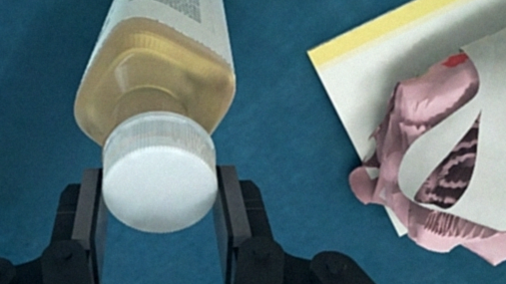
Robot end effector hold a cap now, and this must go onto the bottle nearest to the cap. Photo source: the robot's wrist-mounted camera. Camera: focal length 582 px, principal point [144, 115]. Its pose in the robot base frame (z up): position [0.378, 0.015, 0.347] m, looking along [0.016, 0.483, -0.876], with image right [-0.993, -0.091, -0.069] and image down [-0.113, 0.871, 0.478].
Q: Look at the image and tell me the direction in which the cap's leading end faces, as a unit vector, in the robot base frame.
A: [0.07, -0.09, -0.99]

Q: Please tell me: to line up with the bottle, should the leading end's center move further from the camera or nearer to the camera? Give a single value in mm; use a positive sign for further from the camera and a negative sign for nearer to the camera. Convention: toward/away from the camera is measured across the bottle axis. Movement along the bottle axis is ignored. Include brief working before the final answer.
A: Leading end at [158, 157], bottle at [146, 155]
Gap along the axis ≈ 7.6 mm
Pushed straight on, it lands at [160, 145]
Its miss has a component of 11.6 px nearer to the camera
Scale that way ≈ 2.4 px/mm
Offset = 11.6 / 2.4 = 4.8 mm
Answer: +4.8

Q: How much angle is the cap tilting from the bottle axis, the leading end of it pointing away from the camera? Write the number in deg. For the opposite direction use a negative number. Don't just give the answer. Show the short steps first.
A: Leading end at [158, 157]
10 mm back along its center line: [159, 176]
If it were straight, that would be at [157, 173]
The difference has a component of 2.2 px further from the camera
At about 2.55 px/mm, that's 2.2 / 2.55 = 0.9 mm
Its back end leans asin(0.9 / 10) = 5° that way, so its leading end points nearer to the camera
Answer: -5

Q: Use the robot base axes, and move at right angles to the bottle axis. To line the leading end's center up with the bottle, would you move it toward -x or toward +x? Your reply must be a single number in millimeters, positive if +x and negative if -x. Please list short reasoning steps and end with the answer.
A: Move to the right ≈ -4.5 mm, along [-1.00, -0.01, 0.00]
Move further from the camera ≈ 4.8 mm, along [-0.01, 1.00, 0.00]
x: -4.5 × -1.0 + 4.8 × -0.01 = 4.5 mm
Answer: +4.5

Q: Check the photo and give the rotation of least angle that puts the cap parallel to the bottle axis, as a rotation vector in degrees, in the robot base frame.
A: [5, 4, 0]

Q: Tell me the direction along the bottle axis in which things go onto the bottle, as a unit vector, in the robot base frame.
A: [0.00, 0.00, -1.00]
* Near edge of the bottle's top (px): [150, 116]
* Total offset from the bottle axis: 6.6 mm
